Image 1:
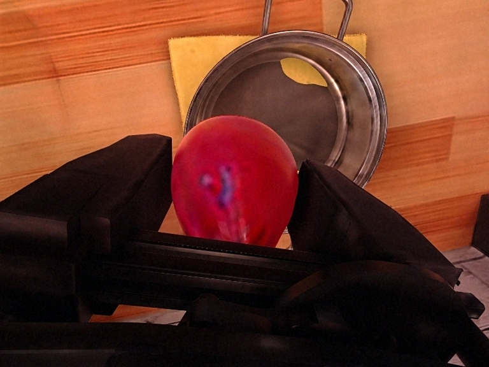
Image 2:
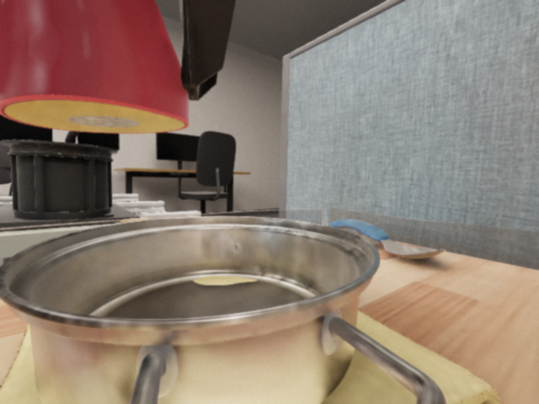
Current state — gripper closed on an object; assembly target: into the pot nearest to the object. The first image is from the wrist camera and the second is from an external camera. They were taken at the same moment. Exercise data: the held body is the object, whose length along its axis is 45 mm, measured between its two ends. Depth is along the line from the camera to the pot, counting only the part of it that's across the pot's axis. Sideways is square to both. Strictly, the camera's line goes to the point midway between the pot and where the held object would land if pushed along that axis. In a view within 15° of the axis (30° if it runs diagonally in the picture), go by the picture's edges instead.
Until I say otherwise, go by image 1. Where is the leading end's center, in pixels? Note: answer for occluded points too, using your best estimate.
[232, 174]
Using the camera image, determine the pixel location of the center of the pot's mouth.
[288, 145]
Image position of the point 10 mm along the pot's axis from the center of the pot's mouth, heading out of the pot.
[294, 151]
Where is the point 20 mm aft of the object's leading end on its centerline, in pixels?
[233, 198]
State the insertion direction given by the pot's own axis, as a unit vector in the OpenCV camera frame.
[-0.12, -0.38, 0.92]
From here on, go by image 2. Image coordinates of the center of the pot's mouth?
[216, 238]
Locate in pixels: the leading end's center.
[104, 121]
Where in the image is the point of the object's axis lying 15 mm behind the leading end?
[98, 60]
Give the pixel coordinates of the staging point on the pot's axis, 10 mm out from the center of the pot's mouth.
[216, 208]
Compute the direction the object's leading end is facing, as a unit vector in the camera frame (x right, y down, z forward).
[0.03, 0.99, 0.11]
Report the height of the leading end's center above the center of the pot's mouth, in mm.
34
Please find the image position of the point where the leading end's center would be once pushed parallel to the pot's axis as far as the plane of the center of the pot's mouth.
[109, 249]
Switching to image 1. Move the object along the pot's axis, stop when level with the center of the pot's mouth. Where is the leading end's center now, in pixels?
[226, 149]
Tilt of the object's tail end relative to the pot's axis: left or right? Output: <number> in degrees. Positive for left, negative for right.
+3
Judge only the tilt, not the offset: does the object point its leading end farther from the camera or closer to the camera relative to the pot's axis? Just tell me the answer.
farther
